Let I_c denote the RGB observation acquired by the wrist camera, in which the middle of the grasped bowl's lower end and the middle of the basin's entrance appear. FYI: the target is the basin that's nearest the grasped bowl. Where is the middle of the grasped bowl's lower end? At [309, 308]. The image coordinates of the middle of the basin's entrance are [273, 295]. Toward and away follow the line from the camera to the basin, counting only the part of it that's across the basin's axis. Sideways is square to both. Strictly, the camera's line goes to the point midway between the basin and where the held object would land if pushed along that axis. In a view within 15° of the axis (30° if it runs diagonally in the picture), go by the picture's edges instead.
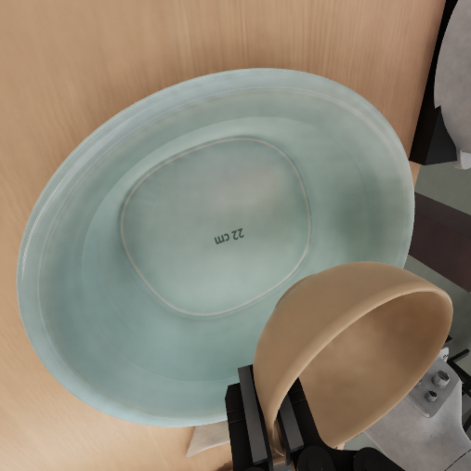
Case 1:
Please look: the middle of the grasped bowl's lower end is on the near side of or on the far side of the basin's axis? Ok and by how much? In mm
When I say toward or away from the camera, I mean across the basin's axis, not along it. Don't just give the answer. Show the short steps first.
Leading end at [309, 308], basin at [273, 295]
Gap along the axis ≈ 18.7 mm
Pushed straight in, it lands at [294, 290]
Its miss has a component of 8.9 px to the far side
Scale that way ≈ 1.15 px/mm
Offset = 8.9 / 1.15 = 7.7 mm
So: 7.7 mm to the far side

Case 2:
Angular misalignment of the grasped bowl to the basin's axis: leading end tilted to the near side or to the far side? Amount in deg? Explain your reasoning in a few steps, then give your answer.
If it were straight, the grasped bowl would be seen about 52° from end-on
It's seen about 52° from end-on
Its tail end leans 52 - 52 = 0°
So: 0 deg

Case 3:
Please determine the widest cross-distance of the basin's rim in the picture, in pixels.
395

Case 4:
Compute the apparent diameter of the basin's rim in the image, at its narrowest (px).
301

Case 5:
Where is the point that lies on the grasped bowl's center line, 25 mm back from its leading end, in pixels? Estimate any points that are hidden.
[335, 338]

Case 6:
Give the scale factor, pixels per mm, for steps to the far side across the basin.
1.2

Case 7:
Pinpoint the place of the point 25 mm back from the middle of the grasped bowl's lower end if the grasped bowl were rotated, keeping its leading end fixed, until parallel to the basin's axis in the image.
[334, 338]

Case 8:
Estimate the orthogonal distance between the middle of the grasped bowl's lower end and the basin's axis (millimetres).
13.8
